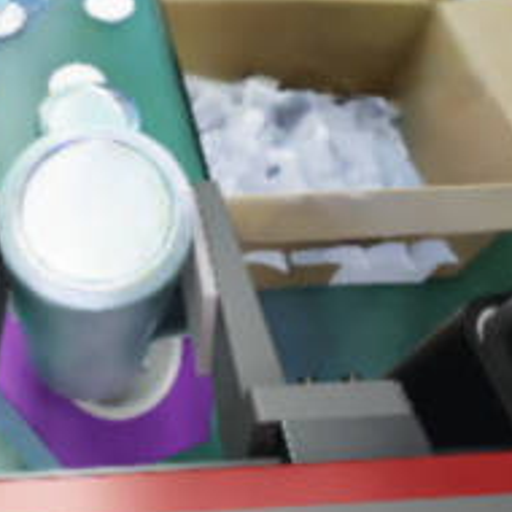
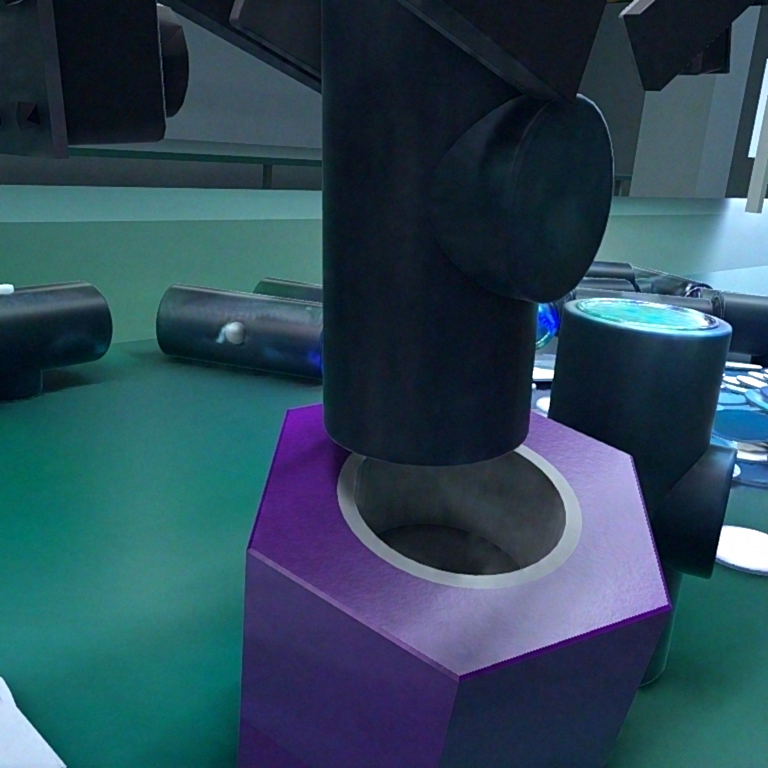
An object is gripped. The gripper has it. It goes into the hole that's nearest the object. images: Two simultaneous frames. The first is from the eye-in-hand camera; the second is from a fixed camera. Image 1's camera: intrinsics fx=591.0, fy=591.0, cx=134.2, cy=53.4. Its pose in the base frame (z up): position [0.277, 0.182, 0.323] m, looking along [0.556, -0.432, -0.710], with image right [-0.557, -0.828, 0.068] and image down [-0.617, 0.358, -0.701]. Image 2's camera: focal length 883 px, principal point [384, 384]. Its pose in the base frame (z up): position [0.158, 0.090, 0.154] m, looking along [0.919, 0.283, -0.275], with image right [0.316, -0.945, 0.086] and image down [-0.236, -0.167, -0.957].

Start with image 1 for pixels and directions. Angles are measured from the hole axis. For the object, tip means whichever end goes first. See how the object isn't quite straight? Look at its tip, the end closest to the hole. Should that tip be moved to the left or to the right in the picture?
Left
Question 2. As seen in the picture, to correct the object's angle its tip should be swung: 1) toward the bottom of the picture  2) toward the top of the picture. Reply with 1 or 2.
2
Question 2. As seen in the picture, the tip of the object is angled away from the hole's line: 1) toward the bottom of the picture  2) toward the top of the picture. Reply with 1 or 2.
1
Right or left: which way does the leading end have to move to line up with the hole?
right
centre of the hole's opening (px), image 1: [116, 337]
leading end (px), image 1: [88, 331]
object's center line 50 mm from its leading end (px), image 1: [91, 288]
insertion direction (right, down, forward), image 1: [-0.32, 0.54, 0.78]
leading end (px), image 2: [425, 428]
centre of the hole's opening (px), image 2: [459, 496]
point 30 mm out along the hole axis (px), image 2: [482, 388]
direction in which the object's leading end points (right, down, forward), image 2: [-0.02, 0.94, 0.34]
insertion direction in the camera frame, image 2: [-0.11, 0.83, 0.55]
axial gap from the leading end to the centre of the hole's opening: 10 mm
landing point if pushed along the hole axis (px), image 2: [419, 462]
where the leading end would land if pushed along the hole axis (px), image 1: [81, 335]
